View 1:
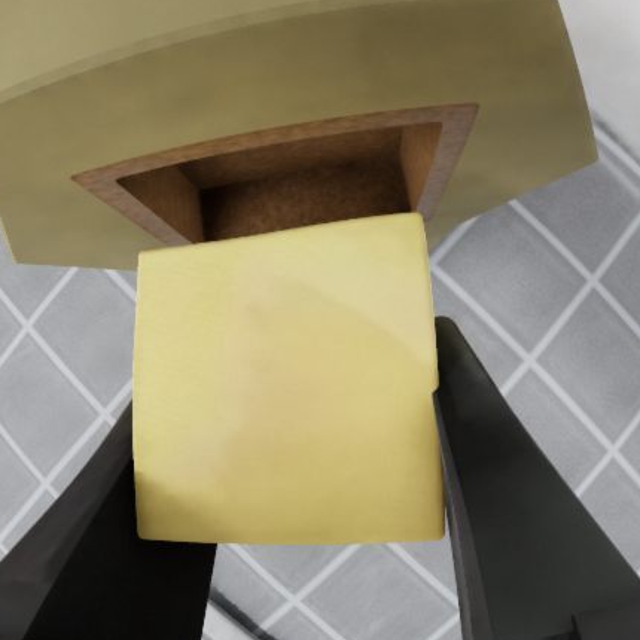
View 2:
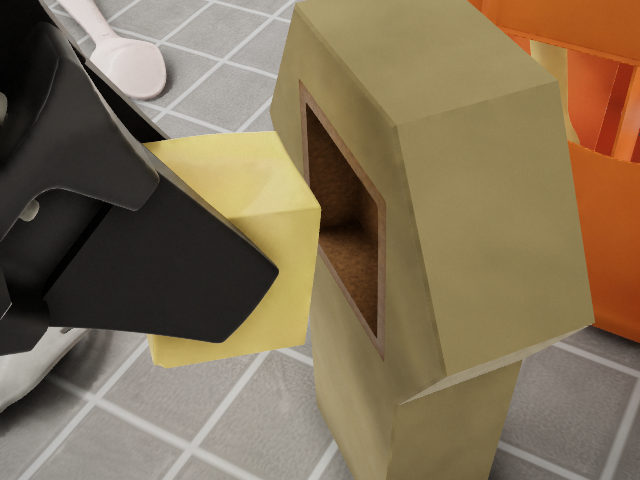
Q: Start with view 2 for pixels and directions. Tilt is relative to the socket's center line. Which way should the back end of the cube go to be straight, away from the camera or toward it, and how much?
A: Away from the camera, 2 degrees.
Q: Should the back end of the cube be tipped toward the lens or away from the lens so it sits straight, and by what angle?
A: Away from the lens, 2°
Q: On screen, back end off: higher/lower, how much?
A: Higher, 10°
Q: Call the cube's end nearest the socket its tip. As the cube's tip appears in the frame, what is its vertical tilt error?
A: Tip tilted down
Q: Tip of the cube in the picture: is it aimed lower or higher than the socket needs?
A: lower
